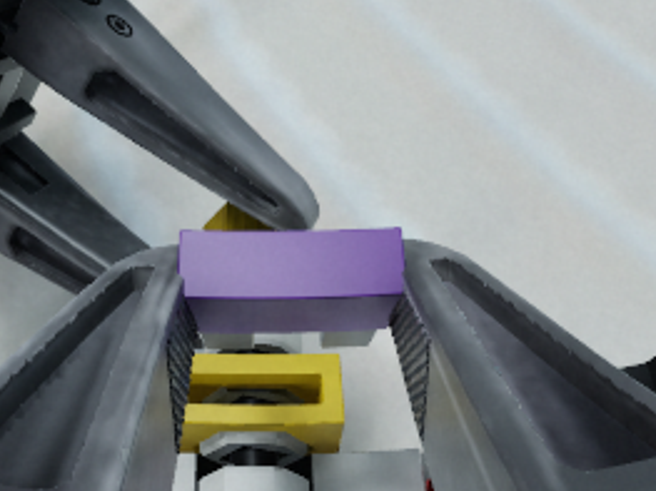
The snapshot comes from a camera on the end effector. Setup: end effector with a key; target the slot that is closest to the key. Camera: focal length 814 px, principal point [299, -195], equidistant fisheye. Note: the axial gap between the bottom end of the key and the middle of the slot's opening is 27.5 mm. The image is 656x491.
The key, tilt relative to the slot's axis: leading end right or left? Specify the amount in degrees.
0 degrees

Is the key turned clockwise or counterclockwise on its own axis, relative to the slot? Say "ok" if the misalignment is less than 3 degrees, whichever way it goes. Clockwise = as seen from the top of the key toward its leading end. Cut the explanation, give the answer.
ok

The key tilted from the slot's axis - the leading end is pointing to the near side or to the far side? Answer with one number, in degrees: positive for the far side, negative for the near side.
16

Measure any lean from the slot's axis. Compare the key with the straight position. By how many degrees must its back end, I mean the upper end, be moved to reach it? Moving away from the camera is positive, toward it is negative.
+16°

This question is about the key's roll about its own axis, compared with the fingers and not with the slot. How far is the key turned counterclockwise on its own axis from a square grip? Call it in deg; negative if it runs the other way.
0

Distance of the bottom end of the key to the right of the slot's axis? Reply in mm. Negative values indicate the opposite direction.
5.5

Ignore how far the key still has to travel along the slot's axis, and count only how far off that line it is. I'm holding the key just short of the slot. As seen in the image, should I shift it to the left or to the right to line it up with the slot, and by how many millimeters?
To the left, 5.5 mm

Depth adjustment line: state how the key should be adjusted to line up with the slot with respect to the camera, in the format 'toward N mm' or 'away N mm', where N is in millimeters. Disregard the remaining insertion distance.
away 3.7 mm

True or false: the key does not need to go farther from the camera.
False

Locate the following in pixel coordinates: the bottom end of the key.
[286, 341]

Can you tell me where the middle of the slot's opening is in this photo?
[252, 389]

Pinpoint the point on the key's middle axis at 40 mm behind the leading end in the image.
[291, 270]

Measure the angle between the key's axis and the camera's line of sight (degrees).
12 degrees

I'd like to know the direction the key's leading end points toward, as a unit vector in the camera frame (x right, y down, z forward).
[-0.03, 0.76, 0.65]

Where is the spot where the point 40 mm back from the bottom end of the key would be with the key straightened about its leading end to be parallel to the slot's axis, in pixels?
[293, 185]

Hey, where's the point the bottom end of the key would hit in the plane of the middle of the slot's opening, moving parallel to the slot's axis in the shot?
[283, 407]

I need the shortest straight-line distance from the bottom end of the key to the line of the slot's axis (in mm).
6.6 mm
